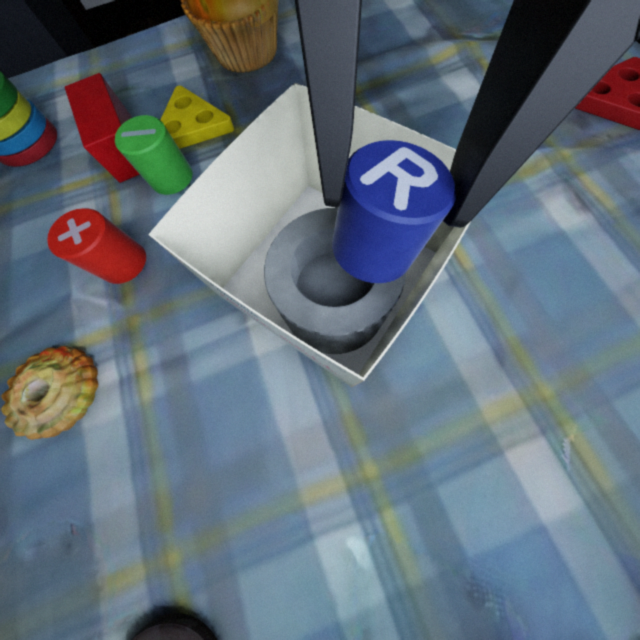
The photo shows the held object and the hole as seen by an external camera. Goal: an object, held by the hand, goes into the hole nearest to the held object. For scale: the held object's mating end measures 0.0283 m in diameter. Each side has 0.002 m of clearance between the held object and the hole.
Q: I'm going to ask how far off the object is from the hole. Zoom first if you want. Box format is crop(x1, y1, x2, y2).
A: crop(250, 80, 560, 390)
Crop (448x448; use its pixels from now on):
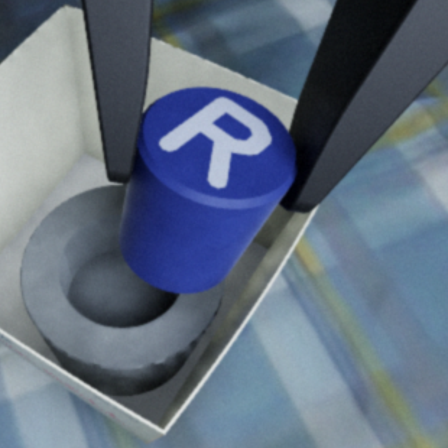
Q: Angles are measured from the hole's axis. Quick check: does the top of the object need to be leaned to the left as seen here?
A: Yes.
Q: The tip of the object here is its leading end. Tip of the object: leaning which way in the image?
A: Left
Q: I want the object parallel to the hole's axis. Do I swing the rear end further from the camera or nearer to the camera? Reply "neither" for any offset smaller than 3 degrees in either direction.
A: nearer
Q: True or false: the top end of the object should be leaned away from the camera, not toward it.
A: False
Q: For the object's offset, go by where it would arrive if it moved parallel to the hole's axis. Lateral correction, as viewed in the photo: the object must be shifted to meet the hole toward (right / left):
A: Left
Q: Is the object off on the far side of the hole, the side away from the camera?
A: Yes
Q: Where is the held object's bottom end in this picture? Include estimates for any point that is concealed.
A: [176, 244]
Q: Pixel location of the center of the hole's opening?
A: [121, 268]
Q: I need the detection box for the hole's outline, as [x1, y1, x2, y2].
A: [58, 214, 185, 327]
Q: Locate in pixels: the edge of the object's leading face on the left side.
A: [118, 234]
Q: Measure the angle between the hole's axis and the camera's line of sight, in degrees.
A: 28.4 degrees
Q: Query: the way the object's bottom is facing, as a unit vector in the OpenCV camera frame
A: [-0.07, 0.37, 0.93]
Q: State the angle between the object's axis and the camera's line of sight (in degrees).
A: 40.1 degrees
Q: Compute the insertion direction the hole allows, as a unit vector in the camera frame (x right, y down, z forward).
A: [0.06, 0.28, 0.96]
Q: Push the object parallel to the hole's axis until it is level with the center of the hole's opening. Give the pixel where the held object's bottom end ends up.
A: [173, 256]
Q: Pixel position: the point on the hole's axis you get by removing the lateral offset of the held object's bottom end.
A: [121, 257]
